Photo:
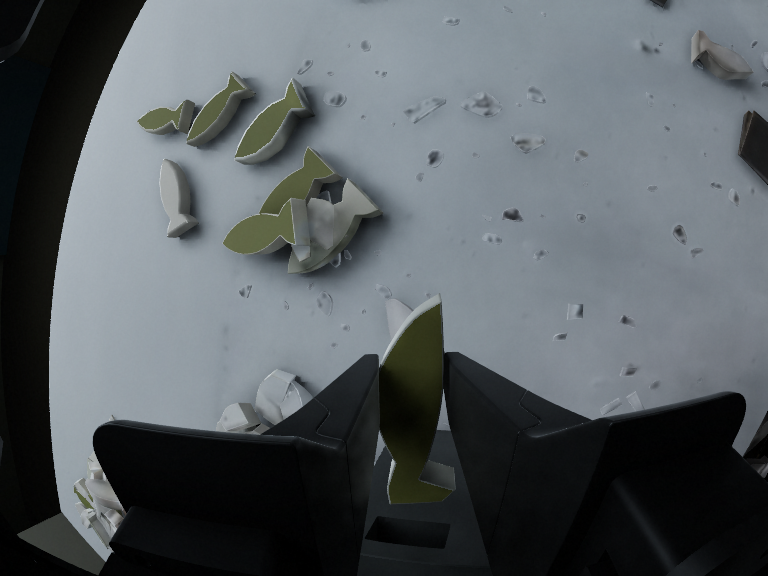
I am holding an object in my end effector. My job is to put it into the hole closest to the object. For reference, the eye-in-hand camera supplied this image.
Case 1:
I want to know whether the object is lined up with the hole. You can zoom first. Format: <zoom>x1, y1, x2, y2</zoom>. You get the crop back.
<zoom>280, 216, 640, 576</zoom>
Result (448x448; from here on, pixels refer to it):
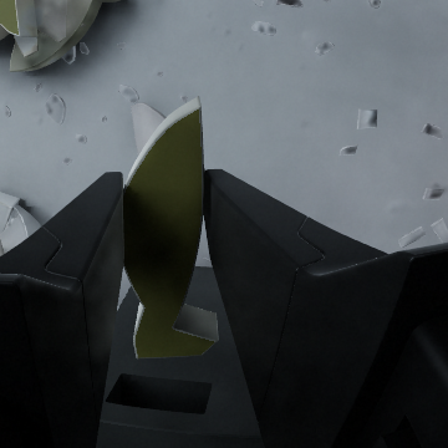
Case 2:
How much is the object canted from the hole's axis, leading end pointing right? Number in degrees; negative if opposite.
1
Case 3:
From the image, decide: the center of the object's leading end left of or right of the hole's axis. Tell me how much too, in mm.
1.9 mm right
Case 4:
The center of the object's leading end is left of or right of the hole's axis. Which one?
Right
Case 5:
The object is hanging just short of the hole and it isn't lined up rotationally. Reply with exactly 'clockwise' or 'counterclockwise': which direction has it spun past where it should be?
counterclockwise
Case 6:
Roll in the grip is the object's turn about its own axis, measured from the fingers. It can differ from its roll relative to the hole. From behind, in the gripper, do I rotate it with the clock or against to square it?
against
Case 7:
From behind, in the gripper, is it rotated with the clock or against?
with
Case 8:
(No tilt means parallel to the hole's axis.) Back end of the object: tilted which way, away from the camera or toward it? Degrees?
Toward the camera, 2°
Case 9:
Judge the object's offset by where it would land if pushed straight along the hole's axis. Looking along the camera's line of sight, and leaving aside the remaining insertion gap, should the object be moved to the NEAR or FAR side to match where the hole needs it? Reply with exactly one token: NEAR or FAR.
NEAR
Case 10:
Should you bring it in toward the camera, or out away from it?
In toward the camera
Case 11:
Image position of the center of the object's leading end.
[169, 345]
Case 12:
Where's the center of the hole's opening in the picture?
[160, 393]
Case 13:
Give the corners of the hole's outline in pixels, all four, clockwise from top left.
[118, 372], [212, 382], [207, 414], [105, 402]
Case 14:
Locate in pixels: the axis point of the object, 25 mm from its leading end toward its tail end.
[172, 259]
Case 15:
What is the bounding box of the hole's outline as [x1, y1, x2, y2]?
[105, 372, 212, 414]
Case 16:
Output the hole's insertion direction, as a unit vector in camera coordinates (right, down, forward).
[0.00, 1.00, 0.05]
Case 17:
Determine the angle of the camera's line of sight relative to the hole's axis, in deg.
51
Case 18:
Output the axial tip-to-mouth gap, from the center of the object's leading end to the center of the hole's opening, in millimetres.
14.1
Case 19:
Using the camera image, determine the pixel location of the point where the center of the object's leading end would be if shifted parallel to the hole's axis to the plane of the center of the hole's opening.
[167, 387]
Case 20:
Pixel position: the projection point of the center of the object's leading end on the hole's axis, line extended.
[162, 351]
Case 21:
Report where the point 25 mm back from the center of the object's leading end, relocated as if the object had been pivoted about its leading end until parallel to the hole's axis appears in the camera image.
[173, 257]
